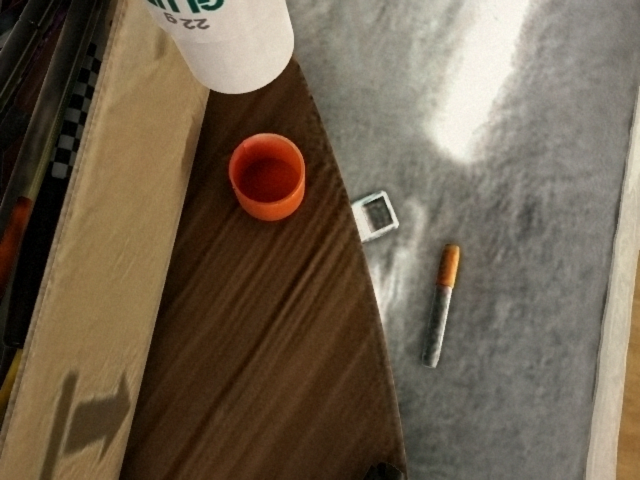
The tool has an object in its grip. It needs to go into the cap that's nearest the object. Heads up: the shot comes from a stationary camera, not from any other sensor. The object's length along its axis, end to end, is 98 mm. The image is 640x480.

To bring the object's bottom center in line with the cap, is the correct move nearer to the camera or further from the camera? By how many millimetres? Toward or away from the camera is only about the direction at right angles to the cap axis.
0 mm

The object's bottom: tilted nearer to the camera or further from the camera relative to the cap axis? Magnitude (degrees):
nearer, 10°

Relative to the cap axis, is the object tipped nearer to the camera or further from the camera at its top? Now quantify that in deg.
further, 10°

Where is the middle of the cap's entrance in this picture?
(266, 169)

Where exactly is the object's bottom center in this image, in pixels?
(239, 45)

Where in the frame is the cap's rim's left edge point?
(232, 175)

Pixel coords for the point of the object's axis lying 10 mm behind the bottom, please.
(227, 15)

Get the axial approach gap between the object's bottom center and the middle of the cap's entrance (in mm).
87 mm

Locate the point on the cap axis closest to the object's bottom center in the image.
(241, 46)

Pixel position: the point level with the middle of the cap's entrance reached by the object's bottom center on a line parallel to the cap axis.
(265, 168)

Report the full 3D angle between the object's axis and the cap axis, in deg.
11°
